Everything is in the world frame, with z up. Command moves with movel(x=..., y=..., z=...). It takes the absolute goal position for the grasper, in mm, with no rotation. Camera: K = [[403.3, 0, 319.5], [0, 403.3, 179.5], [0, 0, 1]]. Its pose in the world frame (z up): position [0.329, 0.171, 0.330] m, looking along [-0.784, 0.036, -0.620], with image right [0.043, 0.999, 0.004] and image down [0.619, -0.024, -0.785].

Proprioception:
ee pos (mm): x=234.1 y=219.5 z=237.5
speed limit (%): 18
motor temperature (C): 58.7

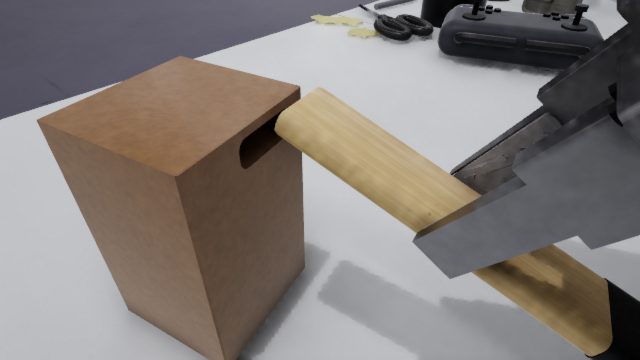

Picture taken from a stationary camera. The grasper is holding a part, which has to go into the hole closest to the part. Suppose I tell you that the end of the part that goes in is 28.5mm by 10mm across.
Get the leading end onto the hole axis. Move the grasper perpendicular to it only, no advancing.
movel(x=242.0, y=214.6, z=227.7)
